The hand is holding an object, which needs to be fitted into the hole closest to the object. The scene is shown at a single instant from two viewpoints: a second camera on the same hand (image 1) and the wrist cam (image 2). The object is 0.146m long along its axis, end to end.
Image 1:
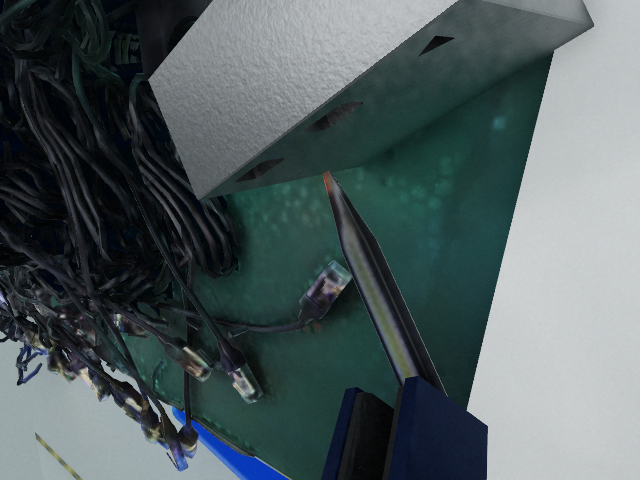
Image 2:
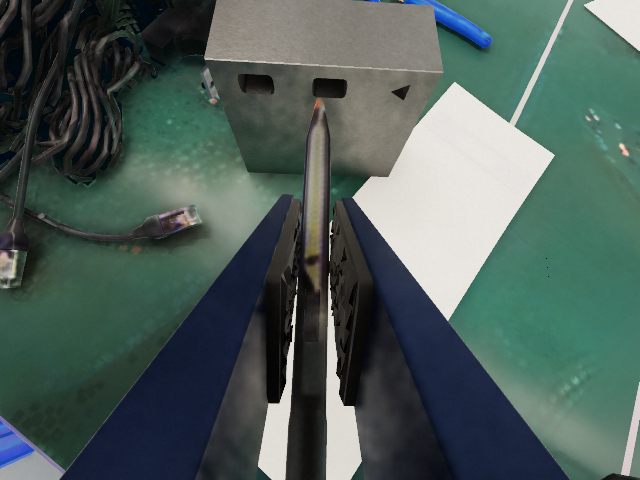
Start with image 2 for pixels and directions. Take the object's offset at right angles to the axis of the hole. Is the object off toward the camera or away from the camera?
toward the camera
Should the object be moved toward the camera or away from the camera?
away from the camera
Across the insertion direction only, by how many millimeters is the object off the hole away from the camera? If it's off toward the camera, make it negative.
-6 mm
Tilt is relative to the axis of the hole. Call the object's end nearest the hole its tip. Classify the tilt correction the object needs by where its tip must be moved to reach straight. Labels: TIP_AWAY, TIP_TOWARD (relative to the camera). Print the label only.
TIP_AWAY
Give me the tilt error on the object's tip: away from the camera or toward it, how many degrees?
Toward the camera, 2°
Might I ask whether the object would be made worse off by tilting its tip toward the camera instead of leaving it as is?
Yes
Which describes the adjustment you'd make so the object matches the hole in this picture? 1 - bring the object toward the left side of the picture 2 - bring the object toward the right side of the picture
2
